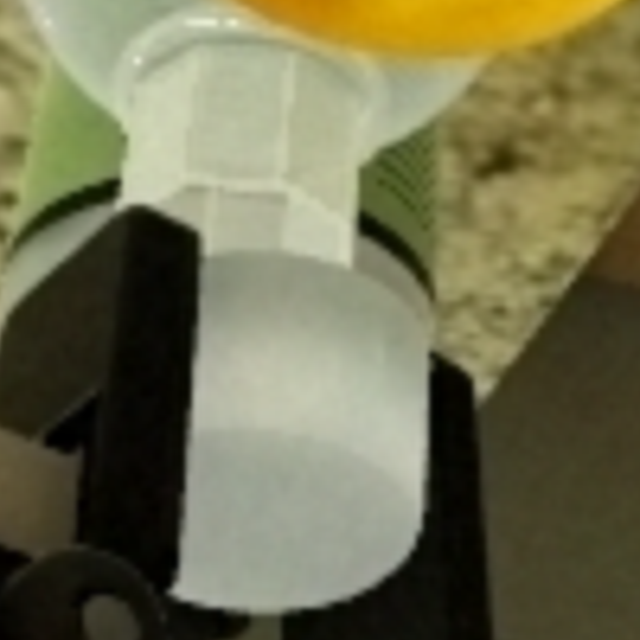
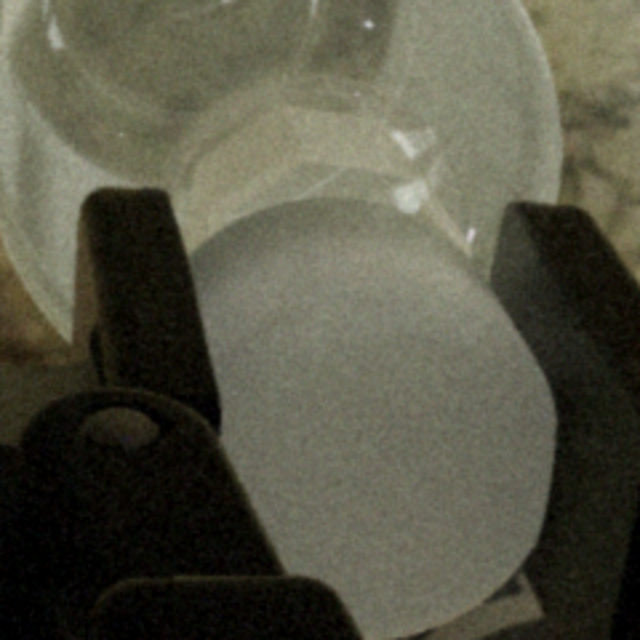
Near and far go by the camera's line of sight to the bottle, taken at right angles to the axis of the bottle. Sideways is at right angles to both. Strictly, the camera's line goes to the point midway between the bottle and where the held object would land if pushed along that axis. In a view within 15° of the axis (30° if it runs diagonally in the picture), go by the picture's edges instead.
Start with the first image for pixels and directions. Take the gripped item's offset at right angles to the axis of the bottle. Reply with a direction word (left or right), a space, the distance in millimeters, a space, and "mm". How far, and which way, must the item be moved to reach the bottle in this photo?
left 4.0 mm

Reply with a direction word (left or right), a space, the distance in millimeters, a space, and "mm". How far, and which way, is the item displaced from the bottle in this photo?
right 4.0 mm

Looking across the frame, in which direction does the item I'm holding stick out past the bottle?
To the right.

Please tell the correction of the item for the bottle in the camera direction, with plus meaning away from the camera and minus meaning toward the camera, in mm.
+1.9 mm

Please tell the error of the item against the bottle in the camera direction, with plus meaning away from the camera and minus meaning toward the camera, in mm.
-1.9 mm

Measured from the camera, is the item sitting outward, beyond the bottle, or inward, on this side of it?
Inward

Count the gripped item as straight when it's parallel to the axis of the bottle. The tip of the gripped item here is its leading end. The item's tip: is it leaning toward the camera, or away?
away
